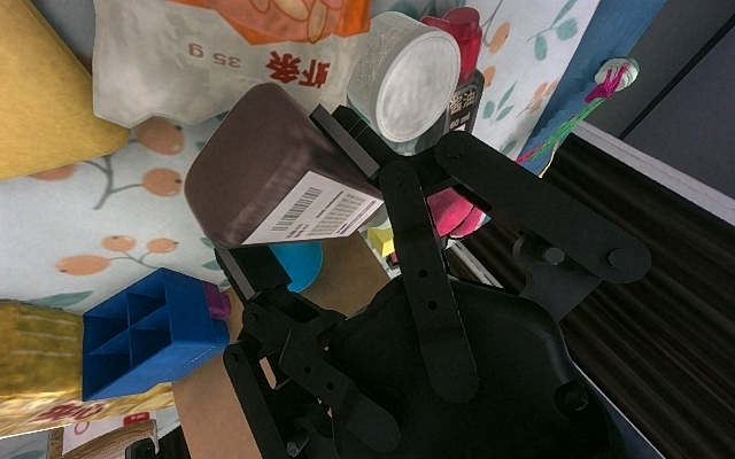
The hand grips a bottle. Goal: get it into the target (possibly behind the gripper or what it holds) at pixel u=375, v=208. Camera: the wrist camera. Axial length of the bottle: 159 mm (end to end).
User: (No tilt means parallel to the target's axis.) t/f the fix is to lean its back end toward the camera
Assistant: false
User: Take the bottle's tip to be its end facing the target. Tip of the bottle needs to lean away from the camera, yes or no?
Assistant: No
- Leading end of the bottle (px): (368, 205)
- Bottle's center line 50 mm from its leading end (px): (348, 198)
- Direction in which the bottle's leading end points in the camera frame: [0.31, 0.01, 0.95]
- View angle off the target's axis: 36°
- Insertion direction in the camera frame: [0.59, 0.10, 0.80]
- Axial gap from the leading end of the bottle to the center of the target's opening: 9 mm
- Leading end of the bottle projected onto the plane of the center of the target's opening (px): (373, 206)
